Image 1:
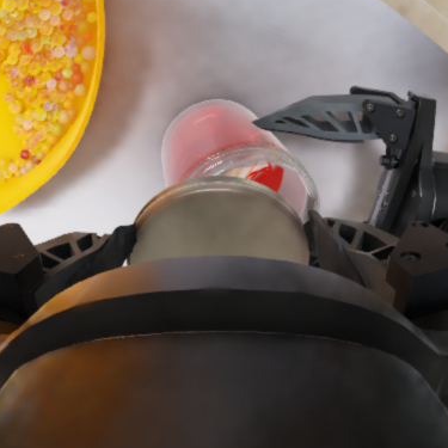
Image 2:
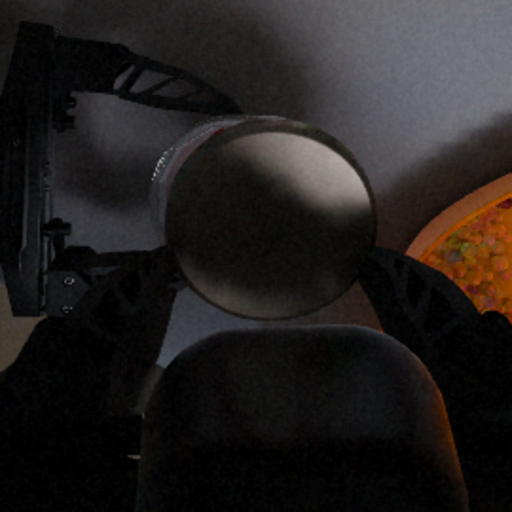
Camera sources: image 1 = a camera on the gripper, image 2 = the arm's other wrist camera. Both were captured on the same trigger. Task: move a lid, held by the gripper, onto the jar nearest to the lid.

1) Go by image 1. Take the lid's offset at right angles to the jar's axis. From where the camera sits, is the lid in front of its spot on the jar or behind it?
in front
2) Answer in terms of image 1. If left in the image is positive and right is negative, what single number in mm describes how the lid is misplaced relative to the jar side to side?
+22 mm
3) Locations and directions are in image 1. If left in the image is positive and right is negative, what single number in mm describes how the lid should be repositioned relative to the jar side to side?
-22 mm
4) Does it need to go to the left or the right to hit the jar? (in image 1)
right
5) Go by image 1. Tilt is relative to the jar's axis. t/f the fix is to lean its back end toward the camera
false
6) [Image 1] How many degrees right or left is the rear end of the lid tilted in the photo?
8.9° left.
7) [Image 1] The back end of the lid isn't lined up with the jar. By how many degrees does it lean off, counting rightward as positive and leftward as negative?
-8.9°
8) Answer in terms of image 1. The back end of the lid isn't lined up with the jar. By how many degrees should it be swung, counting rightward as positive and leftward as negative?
+8.9°
